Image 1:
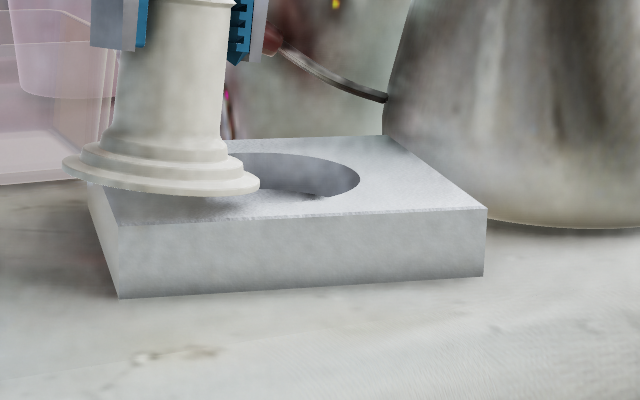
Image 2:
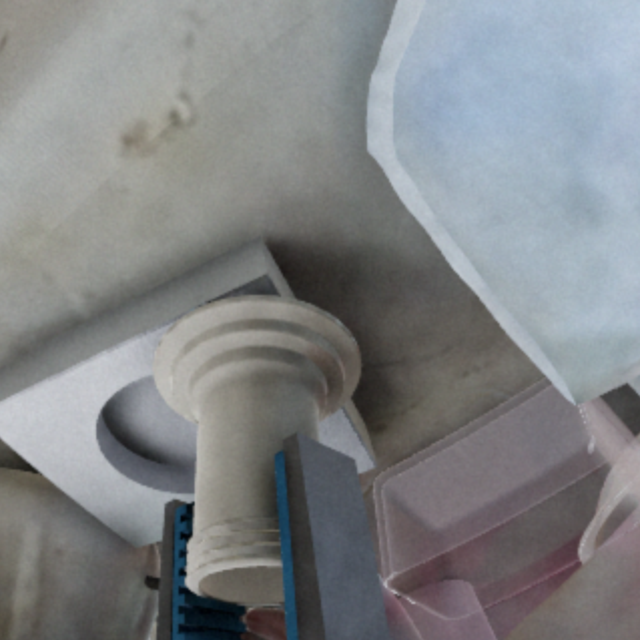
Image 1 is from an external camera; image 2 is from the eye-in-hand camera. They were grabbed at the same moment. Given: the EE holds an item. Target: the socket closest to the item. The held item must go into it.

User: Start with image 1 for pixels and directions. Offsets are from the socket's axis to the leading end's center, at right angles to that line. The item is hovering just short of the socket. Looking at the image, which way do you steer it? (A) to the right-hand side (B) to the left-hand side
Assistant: A
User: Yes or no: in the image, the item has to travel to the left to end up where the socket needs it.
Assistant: No
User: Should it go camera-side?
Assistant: No.
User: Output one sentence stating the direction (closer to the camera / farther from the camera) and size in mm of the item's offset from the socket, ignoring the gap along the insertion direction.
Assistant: The item is 24.0 mm closer to the camera.
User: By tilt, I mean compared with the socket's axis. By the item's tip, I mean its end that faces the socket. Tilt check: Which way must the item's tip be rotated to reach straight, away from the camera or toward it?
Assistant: The tip must be rotated 6° away from the camera.
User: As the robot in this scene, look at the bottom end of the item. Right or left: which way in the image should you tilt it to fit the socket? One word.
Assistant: right
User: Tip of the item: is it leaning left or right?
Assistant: Left.
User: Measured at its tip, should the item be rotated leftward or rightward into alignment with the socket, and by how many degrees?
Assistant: Rightward, 6°
